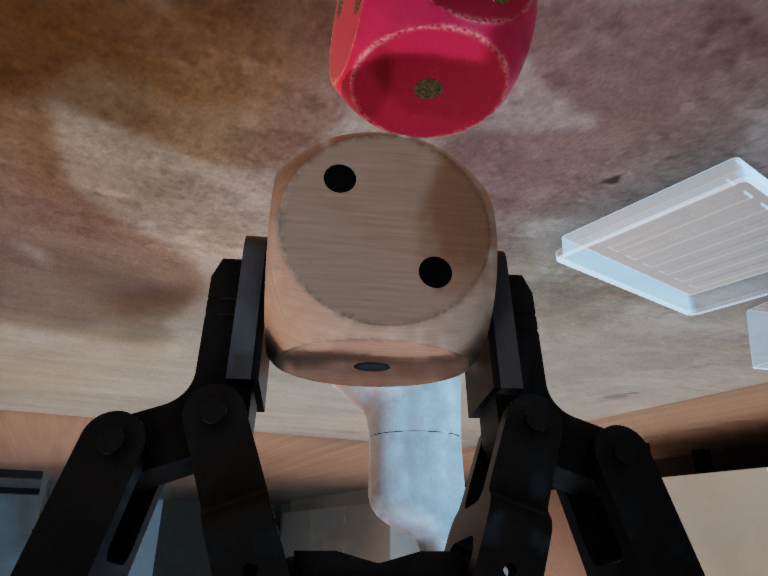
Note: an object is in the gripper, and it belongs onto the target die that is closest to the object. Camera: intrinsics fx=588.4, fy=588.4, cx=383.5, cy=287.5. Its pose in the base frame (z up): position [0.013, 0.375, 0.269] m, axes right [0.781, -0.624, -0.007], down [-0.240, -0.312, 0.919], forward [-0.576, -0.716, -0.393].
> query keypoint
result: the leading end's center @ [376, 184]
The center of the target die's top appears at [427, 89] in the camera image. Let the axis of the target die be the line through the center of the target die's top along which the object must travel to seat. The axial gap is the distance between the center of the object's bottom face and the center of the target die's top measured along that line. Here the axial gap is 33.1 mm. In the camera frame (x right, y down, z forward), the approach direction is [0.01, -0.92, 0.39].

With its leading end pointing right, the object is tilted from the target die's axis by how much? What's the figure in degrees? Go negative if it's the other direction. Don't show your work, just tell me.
0
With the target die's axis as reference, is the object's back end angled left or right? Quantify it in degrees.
0 degrees
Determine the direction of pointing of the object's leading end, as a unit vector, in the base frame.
[0.02, 0.02, -1.00]
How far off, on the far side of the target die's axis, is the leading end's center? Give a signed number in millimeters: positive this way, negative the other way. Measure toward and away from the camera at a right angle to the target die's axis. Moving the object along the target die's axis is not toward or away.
-1
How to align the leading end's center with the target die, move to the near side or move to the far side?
Far side
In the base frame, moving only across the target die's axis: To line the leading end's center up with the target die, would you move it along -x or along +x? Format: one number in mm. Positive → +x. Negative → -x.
+11
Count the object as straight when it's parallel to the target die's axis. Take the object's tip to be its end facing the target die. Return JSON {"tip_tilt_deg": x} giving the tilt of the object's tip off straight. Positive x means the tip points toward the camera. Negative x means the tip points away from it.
{"tip_tilt_deg": 2}
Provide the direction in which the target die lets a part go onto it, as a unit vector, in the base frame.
[0.00, 0.00, -1.00]
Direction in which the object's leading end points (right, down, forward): [0.01, -0.93, 0.37]
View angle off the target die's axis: 48 degrees
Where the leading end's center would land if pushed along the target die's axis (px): [377, 86]
